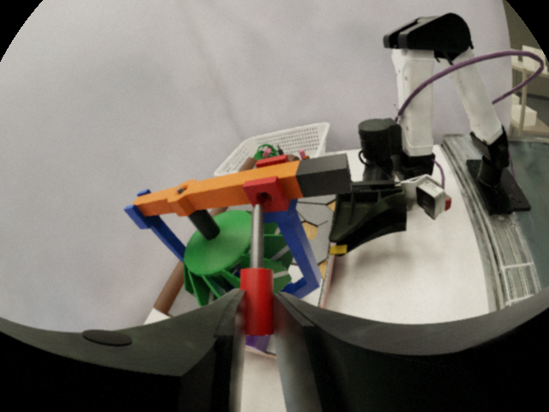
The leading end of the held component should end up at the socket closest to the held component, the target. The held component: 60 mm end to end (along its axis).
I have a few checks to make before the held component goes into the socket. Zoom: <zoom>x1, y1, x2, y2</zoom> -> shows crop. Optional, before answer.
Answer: <zoom>190, 160, 300, 270</zoom>
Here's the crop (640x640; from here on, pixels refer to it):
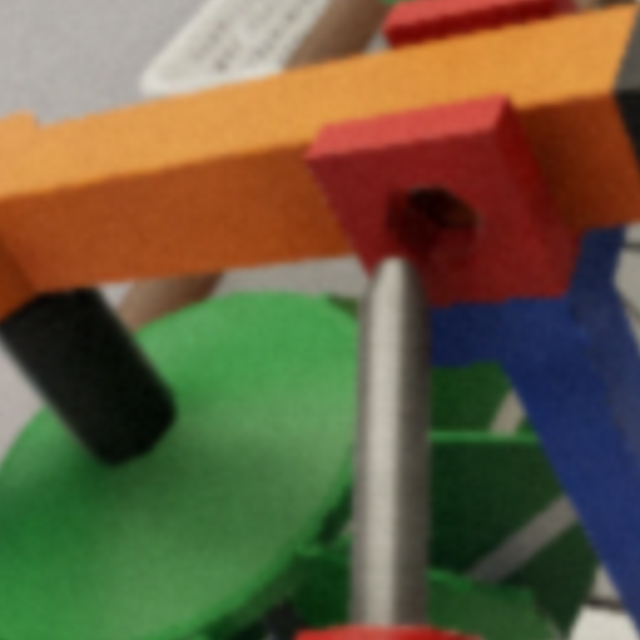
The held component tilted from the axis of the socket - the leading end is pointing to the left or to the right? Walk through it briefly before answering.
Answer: Leading end at (395, 264)
30 mm back along its center line: (389, 615)
If it were straight, that would be at (266, 552)
The difference has a component of 142.7 px to the right
At about 13.6 px/mm, that's 142.7 / 13.6 = 10.5 mm
Its tail end leans asin(10.5 / 30) = 20° that way, so its leading end points to the left
Final answer: Left
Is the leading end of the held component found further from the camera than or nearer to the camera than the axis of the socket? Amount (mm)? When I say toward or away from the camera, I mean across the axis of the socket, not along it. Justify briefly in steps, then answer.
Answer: Leading end at (395, 264), socket at (433, 226)
Gap along the axis ≈ 2.6 mm
Pushed straight in, it lands at (405, 244)
Its miss has a component of 27.7 px further from the camera
Scale that way ≈ 8.06 px/mm
Offset = 27.7 / 8.06 = 3.4 mm
Final answer: 3.4 mm further
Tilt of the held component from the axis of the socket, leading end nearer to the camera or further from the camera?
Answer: Nearer
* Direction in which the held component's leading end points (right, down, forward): [-0.01, -0.90, 0.44]
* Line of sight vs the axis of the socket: 46°
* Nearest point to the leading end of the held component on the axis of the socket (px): (424, 247)
